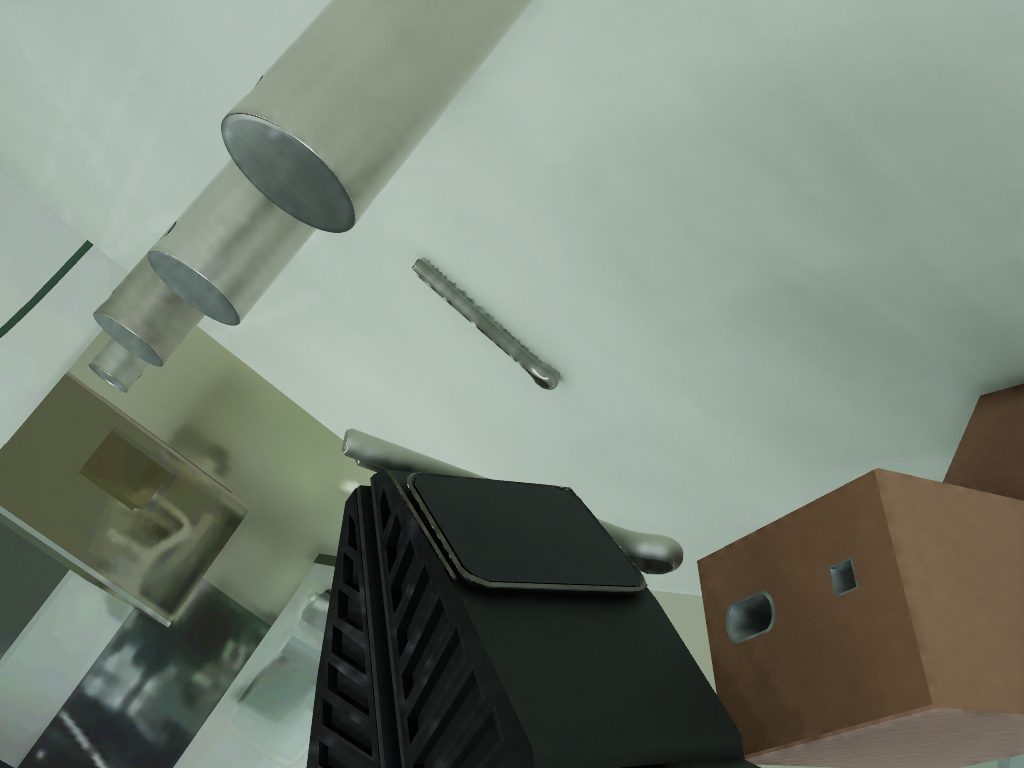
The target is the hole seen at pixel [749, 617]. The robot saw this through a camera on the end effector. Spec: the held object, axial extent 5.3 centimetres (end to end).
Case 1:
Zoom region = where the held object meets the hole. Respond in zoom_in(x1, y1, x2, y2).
zoom_in(550, 430, 810, 690)
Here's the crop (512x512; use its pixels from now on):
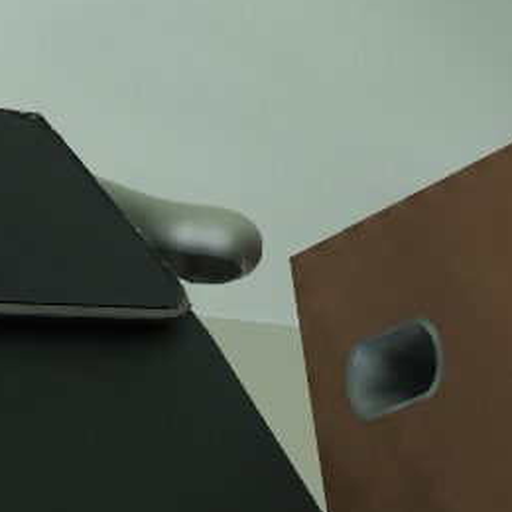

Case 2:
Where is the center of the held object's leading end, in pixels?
[250, 260]

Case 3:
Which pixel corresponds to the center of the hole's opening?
[393, 368]

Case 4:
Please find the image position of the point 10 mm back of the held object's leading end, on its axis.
[141, 221]

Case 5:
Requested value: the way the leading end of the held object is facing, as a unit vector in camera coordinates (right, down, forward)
[0.85, 0.35, 0.40]

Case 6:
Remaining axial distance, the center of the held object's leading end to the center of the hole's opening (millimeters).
9 mm

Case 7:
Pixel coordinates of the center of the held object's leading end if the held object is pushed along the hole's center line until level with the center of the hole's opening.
[341, 274]

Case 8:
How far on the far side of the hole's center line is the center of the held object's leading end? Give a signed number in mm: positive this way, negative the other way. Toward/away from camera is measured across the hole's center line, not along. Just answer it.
+7

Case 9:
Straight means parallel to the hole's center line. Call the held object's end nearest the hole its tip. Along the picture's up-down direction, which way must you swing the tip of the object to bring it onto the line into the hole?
Upward

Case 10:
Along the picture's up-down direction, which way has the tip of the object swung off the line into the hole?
Downward

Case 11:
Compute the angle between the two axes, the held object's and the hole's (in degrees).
9
